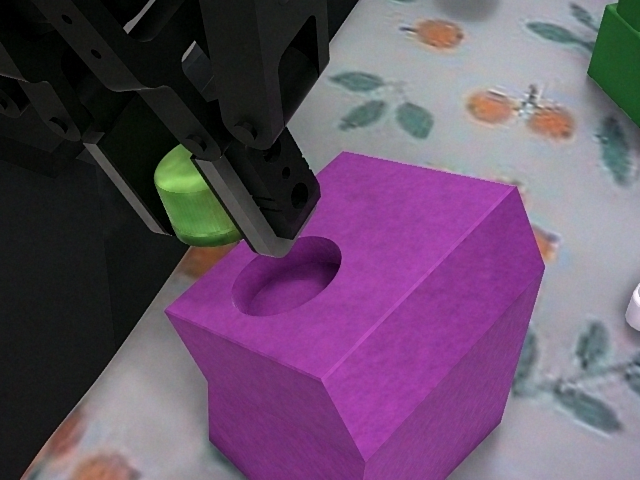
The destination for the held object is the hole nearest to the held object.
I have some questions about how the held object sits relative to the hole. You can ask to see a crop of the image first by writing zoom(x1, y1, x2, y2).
zoom(60, 10, 450, 400)
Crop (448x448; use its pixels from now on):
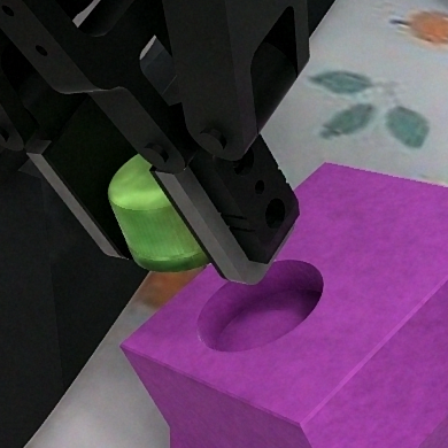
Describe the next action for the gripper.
Tilt the held object's tail end 5.2 deg left and 2.2 deg away from the camera, pivoting on its leading end. Move the held object 5.1 mm right and 12.1 mm away from the camera. Then slide it straight in.
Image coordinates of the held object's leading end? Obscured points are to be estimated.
[195, 231]
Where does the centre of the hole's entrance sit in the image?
[259, 304]
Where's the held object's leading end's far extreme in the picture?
[180, 201]
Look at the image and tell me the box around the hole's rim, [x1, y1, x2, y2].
[196, 259, 323, 351]
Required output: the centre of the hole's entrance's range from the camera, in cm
31.0 cm
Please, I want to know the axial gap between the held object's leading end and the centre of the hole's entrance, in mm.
33.1 mm
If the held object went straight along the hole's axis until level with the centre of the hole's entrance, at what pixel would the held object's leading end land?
[253, 338]
